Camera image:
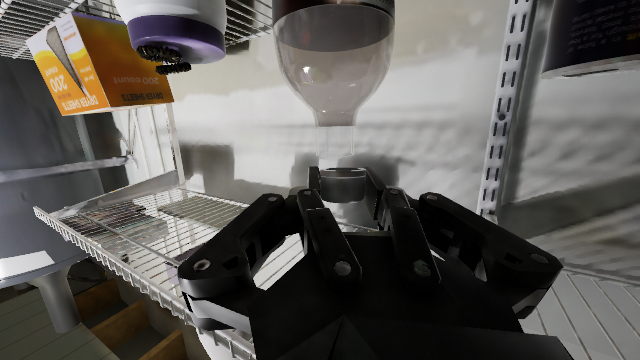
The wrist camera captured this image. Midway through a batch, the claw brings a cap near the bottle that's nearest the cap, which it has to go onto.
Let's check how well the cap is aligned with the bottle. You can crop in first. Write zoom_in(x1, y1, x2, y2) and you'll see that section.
zoom_in(290, 120, 390, 220)
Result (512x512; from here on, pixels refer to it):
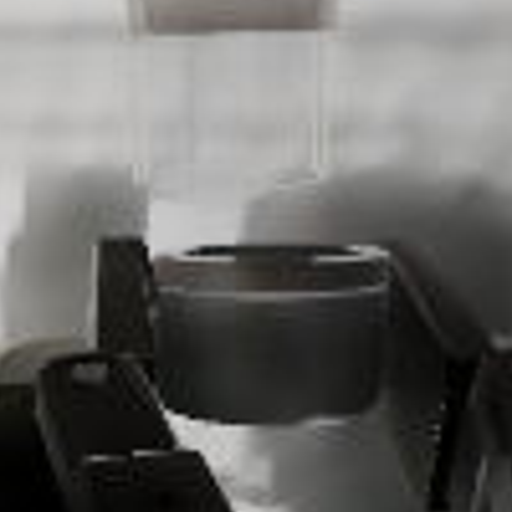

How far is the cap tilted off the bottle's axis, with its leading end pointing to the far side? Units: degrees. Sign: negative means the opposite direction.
7.3

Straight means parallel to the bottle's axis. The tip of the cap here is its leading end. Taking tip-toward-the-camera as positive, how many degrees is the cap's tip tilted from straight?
-7.3 degrees

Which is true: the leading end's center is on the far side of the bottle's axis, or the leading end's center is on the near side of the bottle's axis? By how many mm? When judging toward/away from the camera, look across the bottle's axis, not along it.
Unclear from this view: somewhere between 5.0 mm to the near side and 15.0 mm to the far side. I'd look again from closer, or from another side.

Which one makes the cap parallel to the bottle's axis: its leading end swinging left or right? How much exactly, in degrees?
Left, 0.3°

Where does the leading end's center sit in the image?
(271,251)

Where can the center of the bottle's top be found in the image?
(230,176)

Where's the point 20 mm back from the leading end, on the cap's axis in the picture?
(270,400)

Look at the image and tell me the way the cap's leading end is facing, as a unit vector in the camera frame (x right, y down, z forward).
[-0.01, -0.99, -0.12]

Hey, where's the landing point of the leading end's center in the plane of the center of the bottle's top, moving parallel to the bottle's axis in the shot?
(271,176)

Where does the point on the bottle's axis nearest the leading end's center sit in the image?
(231,250)

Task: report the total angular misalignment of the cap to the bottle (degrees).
7.4°
